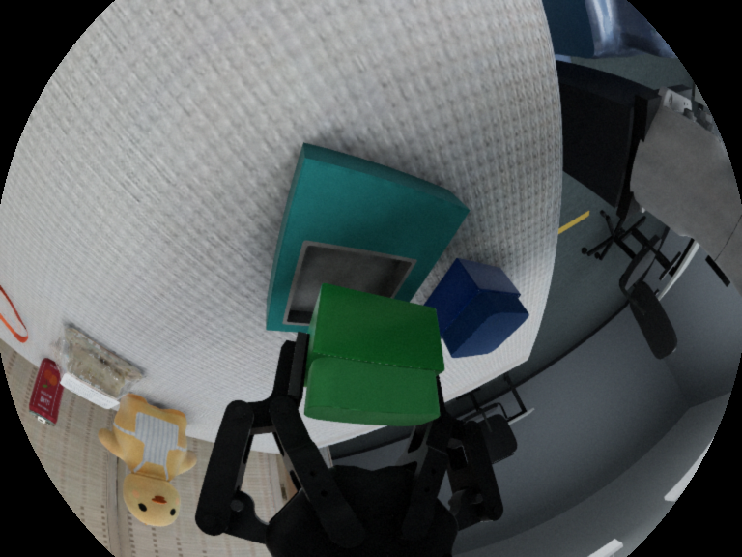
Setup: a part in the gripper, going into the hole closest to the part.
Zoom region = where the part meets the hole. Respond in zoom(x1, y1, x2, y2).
zoom(240, 190, 510, 460)
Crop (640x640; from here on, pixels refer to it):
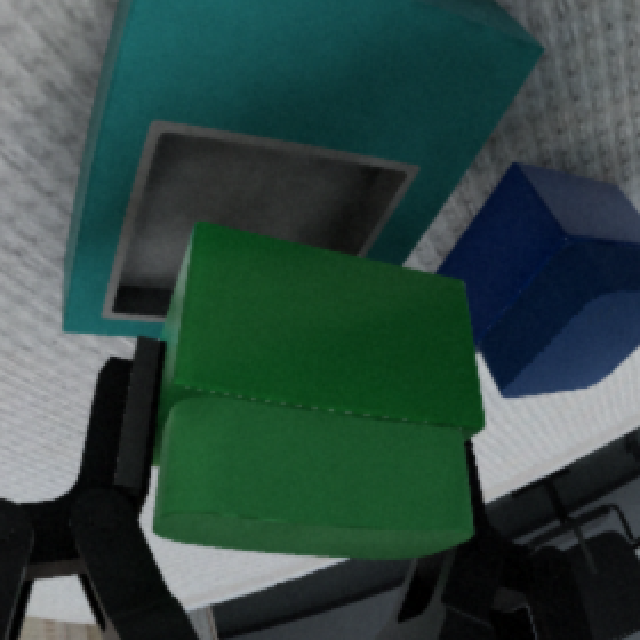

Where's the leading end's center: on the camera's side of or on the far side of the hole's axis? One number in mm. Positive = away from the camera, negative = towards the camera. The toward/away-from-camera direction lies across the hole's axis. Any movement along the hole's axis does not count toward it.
9

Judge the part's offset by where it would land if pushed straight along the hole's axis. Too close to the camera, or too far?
Too far.

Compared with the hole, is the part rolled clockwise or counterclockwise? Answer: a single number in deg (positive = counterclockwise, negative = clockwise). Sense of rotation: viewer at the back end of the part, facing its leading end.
4

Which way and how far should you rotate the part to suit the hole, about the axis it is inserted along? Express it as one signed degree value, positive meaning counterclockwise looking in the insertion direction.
-4°

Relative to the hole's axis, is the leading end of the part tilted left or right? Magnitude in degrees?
Right, 15°

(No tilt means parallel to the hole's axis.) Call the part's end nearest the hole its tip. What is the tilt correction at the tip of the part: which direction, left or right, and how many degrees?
Left, 15°

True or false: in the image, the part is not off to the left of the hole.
True

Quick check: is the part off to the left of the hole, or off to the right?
It's off to the right.

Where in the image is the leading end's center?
(294, 326)

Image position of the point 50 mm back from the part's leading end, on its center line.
(290, 520)

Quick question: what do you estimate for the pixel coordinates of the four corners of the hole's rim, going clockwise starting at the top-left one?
(160, 130), (408, 172), (313, 324), (111, 313)

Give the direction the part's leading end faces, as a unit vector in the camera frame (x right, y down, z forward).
[0.00, -0.73, 0.68]

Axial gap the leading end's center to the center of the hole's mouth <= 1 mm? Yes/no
No

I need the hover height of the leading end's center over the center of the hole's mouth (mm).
22 mm

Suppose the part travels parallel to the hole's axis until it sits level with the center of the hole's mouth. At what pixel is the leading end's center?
(276, 262)

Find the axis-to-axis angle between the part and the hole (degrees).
15°
